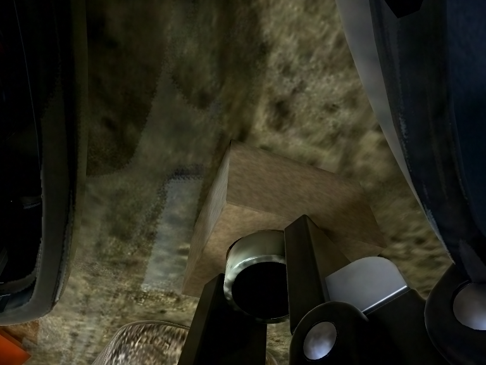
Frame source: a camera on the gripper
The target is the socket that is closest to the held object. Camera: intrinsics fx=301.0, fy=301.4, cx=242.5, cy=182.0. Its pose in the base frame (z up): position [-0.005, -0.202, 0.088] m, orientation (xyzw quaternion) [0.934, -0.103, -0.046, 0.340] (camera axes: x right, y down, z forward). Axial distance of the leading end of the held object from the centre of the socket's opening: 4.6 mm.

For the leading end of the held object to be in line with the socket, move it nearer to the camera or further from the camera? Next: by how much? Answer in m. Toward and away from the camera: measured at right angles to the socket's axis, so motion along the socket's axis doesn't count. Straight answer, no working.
0.0033 m further
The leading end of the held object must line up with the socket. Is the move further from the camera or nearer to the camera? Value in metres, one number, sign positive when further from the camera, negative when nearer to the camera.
+0.0033
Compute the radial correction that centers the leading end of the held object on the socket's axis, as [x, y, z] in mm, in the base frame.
[-0.9, -3.2, 0.0]
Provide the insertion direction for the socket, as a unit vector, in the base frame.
[0.00, 0.00, -1.00]
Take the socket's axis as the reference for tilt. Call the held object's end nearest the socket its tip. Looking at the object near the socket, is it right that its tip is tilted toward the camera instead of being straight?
No
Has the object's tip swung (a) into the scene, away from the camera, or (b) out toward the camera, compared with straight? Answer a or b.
a
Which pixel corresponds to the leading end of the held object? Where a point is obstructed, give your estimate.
(267, 264)
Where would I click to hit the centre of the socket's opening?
(265, 258)
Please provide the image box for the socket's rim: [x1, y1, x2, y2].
[225, 232, 305, 280]
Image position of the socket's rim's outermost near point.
(264, 232)
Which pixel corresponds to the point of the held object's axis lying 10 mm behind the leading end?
(268, 289)
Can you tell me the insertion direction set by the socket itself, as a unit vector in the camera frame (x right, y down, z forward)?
[0.02, -0.64, 0.76]
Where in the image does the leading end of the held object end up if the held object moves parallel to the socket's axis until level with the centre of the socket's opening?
(266, 251)
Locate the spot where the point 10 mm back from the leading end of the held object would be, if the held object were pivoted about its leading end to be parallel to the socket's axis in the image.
(268, 296)
